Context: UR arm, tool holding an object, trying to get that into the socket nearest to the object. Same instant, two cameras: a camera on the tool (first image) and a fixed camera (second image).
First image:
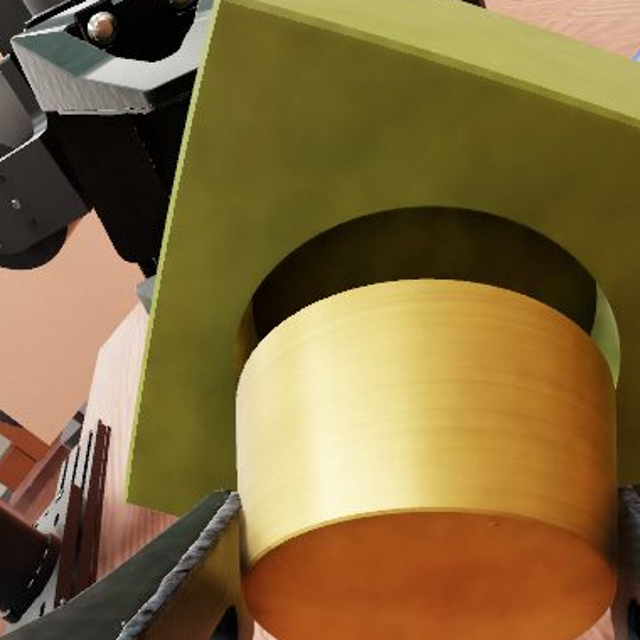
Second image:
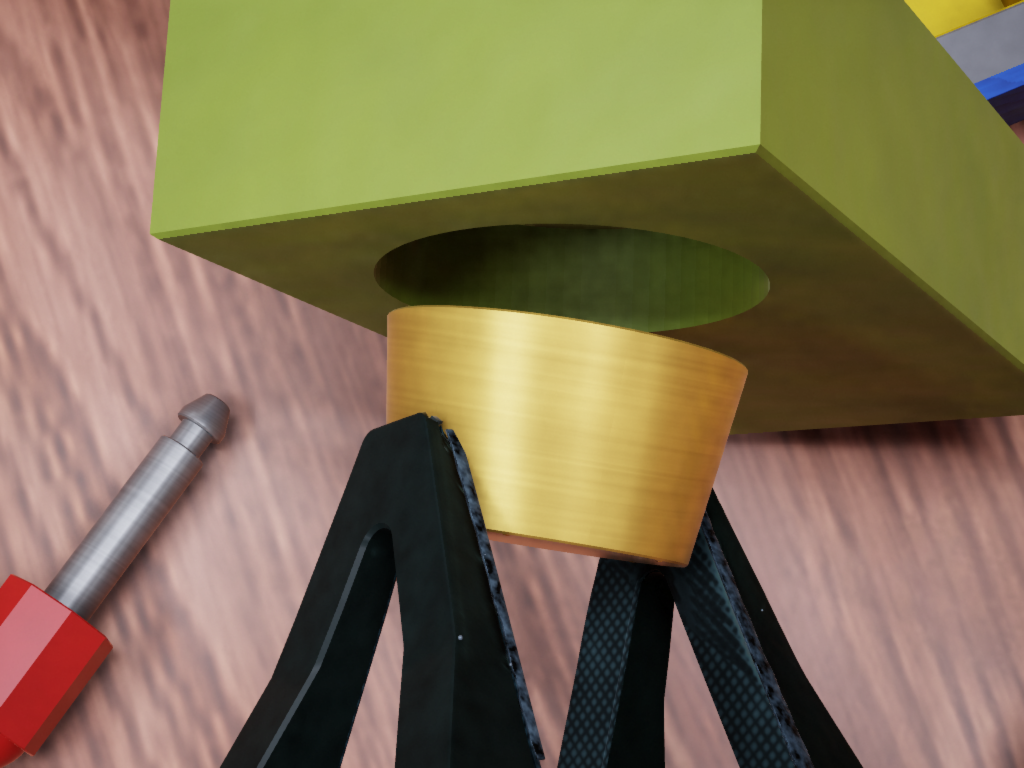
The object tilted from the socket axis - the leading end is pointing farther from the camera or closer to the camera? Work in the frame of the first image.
Closer
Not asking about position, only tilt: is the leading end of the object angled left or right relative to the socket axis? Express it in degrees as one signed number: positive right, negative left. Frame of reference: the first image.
1
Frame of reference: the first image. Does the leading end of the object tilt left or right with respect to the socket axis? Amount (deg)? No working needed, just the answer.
1° right
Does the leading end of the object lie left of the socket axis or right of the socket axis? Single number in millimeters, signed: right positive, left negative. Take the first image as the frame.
-0.4
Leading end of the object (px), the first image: [426, 420]
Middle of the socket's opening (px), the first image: [427, 381]
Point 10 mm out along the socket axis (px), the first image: [429, 428]
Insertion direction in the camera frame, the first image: [-0.01, -0.46, 0.89]
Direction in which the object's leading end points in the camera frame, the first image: [0.00, -0.60, 0.80]
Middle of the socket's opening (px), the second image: [571, 284]
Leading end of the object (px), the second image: [567, 343]
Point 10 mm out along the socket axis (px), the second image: [568, 353]
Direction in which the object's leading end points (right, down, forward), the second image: [0.16, -0.98, 0.11]
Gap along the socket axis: 8.6 mm
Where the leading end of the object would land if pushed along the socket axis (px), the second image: [569, 283]
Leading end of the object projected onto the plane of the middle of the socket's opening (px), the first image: [424, 380]
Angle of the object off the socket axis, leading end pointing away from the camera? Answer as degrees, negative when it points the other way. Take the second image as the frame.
-6
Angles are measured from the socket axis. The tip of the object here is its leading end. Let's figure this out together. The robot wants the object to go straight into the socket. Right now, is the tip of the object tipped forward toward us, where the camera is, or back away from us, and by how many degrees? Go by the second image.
Forward toward us, 6 degrees.
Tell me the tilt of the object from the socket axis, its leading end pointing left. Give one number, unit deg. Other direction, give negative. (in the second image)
-7
